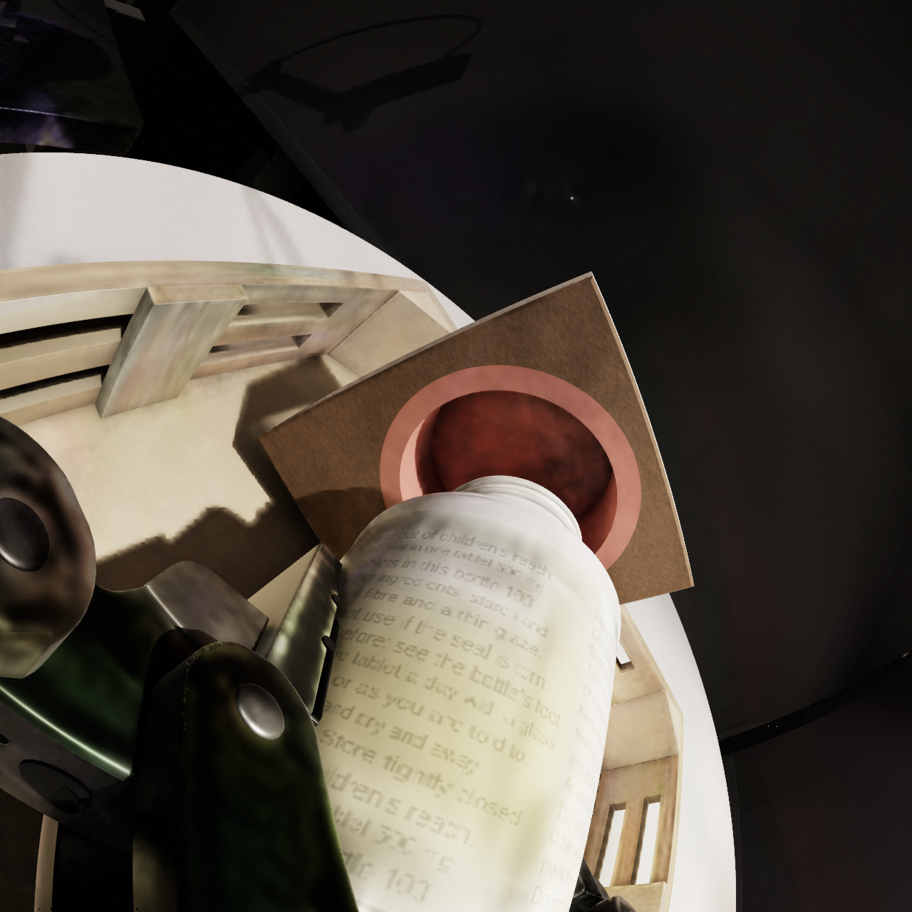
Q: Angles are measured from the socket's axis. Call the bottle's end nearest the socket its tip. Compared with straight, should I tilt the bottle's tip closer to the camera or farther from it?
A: Farther from the camera.
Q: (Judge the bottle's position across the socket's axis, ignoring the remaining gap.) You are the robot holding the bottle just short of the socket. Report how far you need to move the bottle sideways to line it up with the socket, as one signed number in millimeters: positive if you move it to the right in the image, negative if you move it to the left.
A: -5 mm
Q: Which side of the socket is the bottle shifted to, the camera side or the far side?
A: The far side, 5 mm.
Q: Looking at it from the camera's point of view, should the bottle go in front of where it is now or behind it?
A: front
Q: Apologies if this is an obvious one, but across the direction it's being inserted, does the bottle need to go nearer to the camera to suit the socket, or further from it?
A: nearer
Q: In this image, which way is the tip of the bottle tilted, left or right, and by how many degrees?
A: Right, 1.9 degrees
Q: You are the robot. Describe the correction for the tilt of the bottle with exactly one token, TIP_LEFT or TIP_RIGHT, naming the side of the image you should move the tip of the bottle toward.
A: TIP_LEFT
